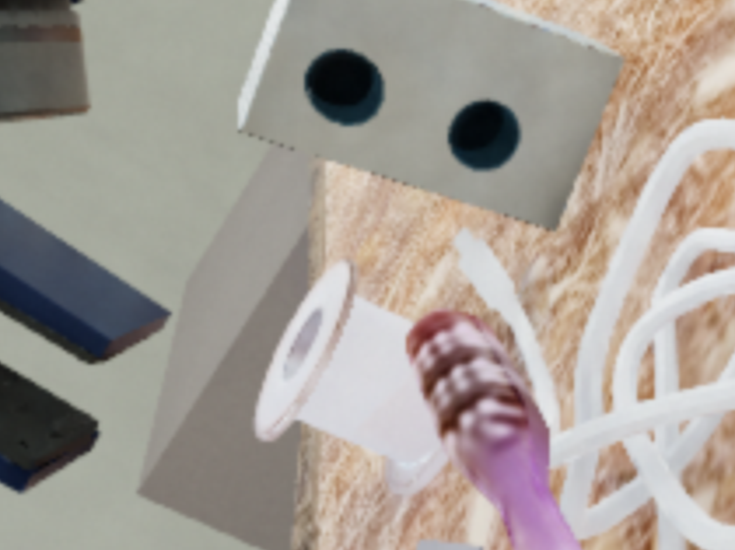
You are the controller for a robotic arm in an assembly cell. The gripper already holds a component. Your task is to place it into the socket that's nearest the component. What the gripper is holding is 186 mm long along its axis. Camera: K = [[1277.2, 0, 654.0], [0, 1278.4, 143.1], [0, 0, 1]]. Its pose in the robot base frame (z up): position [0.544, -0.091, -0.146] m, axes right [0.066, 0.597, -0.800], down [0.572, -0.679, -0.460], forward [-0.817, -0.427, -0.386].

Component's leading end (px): [444, 327]
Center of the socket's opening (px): [344, 88]
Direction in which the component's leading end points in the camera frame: [-0.38, -0.43, 0.82]
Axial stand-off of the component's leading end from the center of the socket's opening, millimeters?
Hard to tell from nearly end-on: roughly 129 to 164 mm. A side view would help.
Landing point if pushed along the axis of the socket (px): [349, 102]
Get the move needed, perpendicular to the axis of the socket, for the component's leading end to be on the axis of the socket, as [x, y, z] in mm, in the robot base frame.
[-1.1, 2.4, 2.7]
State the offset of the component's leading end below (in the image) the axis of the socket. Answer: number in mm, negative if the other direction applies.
3.7
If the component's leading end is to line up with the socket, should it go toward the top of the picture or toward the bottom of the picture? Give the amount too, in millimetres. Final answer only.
Up, 3.7 mm
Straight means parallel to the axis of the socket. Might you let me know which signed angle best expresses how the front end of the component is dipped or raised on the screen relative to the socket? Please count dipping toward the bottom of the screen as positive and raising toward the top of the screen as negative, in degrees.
-12.5°
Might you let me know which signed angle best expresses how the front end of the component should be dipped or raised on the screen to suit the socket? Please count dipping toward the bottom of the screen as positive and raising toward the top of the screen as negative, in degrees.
+12.5°
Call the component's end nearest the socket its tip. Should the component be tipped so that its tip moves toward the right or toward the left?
Its tip should move toward the right.
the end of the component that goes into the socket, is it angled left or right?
left
